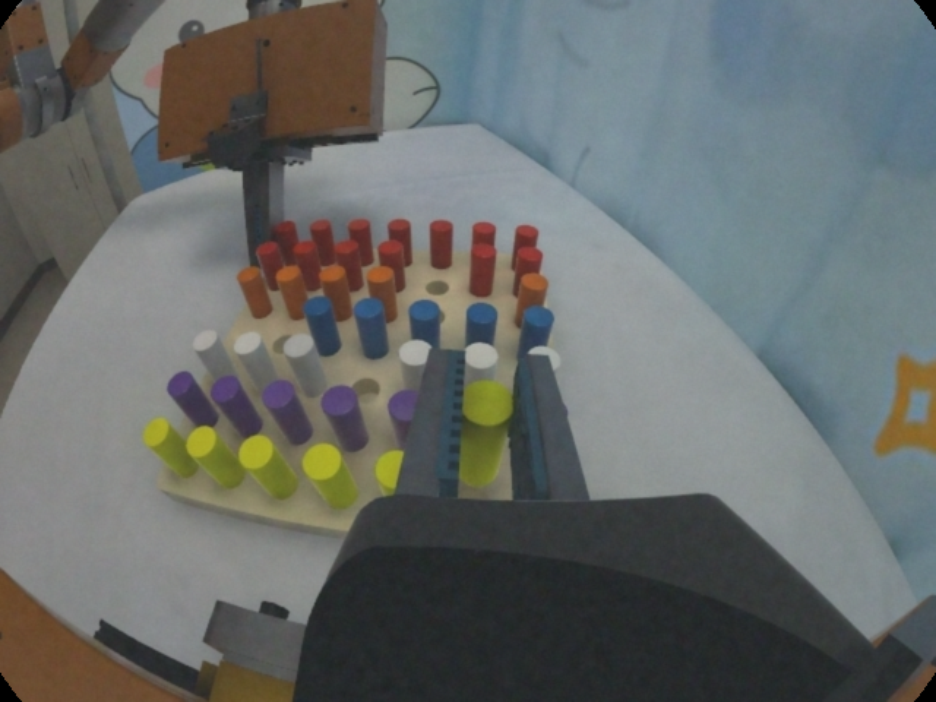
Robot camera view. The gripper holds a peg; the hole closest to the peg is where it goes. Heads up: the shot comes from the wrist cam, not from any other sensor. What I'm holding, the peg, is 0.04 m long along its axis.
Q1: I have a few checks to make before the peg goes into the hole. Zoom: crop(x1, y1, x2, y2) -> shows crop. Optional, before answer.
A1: crop(390, 340, 590, 540)
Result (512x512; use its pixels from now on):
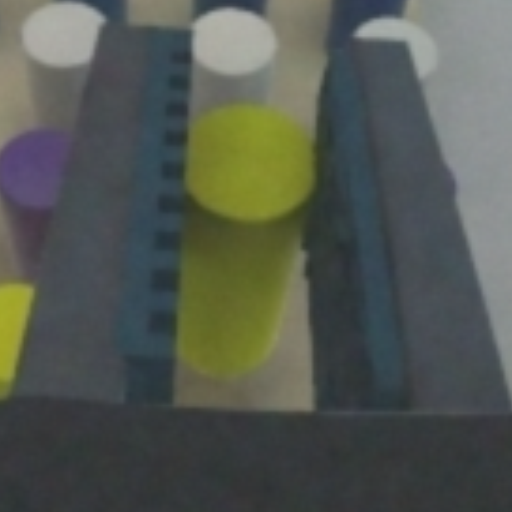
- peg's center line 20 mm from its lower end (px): (233, 257)
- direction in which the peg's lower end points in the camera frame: [-0.04, 0.67, 0.74]
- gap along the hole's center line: 25.0 mm
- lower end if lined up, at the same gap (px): (219, 356)
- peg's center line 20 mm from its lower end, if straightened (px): (233, 255)
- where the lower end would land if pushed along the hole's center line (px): (213, 396)
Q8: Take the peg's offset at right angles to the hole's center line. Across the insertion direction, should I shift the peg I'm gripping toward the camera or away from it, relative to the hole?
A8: I should shift it toward the camera.
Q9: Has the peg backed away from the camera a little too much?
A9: Yes
